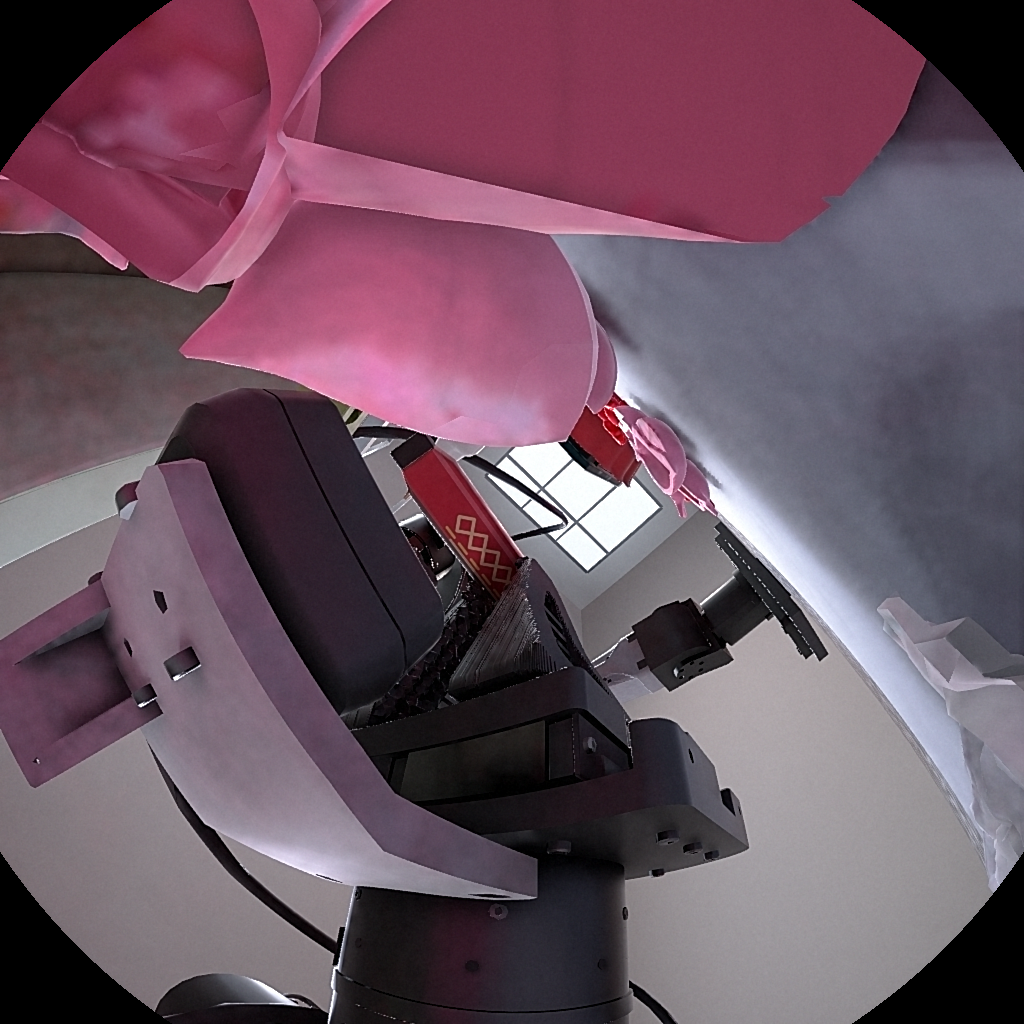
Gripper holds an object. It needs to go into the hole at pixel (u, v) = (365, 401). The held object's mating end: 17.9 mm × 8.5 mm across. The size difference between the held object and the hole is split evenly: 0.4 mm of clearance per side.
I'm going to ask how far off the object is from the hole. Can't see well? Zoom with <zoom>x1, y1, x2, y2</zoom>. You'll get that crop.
<zoom>310, 340, 660, 690</zoom>
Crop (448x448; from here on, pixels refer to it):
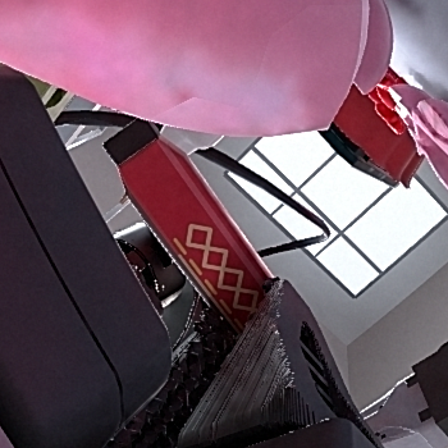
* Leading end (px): (123, 127)
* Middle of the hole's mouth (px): (71, 78)
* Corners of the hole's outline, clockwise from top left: (86, 49), (101, 48), (57, 105), (40, 110)
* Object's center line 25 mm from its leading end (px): (179, 205)
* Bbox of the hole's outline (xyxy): [40, 48, 101, 110]
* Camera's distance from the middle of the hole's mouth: 13.2 cm

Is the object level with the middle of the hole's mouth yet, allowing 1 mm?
No
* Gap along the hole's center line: 0.0160 m
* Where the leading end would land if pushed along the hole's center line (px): (79, 87)

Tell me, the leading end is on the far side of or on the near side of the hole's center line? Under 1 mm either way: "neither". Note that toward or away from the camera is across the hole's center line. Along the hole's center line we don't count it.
Far side

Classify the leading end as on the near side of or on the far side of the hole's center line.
Far side

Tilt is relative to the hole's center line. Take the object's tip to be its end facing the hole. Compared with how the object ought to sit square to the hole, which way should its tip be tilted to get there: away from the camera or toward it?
Away from the camera

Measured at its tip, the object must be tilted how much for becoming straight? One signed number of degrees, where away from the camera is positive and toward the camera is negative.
+6.9°

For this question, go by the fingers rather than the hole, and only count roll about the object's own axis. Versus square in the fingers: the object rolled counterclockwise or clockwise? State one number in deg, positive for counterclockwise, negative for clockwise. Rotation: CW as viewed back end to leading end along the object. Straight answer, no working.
-14.9

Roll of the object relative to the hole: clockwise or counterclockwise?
Clockwise

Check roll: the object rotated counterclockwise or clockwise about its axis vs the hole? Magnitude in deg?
Clockwise, 9.6 deg

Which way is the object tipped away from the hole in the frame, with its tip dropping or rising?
rising

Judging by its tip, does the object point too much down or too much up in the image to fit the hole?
up
